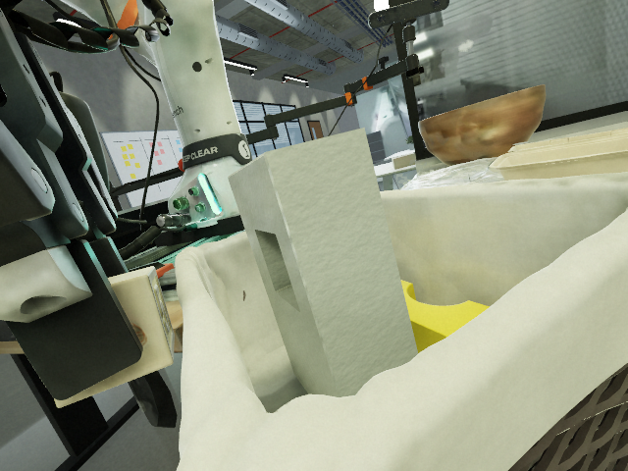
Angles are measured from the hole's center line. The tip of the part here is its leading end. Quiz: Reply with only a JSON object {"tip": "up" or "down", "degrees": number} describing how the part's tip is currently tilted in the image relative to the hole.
{"tip": "down", "degrees": 4.9}
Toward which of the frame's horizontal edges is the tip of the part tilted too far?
Toward the bottom edge
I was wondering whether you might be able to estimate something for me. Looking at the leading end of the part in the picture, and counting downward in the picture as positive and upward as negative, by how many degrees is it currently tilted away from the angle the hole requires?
+4.9°
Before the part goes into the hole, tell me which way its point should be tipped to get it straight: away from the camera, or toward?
Toward
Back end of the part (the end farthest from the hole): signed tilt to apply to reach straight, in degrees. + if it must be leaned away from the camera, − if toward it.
1.8°
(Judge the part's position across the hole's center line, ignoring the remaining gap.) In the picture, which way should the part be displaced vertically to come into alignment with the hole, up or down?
Down
